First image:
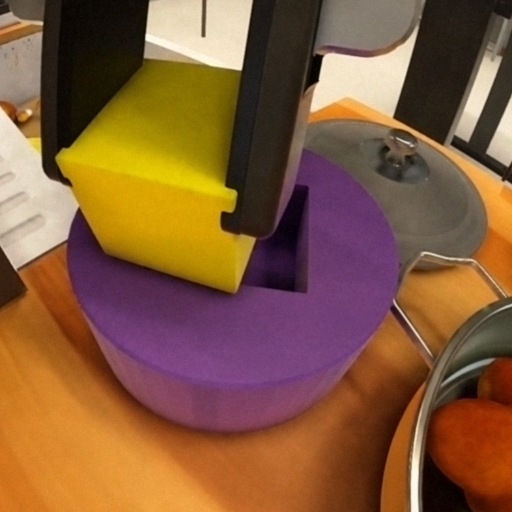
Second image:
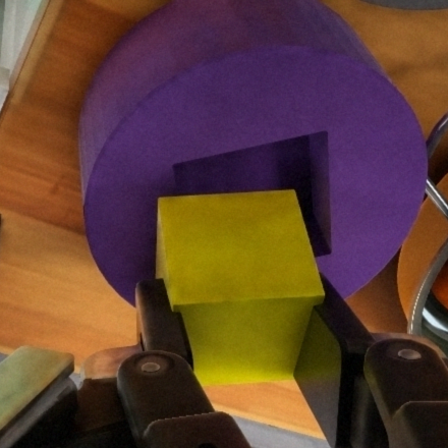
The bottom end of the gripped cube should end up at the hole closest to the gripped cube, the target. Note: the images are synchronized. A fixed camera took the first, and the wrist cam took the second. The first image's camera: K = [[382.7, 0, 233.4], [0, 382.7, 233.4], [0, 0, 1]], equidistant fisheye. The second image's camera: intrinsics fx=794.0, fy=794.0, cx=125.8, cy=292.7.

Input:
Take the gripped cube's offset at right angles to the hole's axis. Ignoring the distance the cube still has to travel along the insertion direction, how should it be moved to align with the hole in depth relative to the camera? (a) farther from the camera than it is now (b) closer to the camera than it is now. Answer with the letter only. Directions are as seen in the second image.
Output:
b
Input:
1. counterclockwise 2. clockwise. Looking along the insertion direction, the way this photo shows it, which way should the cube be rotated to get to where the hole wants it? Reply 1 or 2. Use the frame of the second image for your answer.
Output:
1
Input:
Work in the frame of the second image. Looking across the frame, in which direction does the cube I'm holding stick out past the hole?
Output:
To the left.
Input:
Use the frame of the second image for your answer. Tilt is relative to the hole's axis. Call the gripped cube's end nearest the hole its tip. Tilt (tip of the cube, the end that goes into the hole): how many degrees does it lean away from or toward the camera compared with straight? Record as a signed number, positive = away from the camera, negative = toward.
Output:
-10°
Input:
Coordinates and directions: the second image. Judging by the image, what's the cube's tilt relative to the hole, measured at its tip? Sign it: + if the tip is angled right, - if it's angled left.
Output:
4°
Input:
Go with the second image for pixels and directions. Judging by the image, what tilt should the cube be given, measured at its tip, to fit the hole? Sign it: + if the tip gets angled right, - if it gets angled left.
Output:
-4°
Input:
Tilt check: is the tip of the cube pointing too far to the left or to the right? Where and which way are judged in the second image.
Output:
right
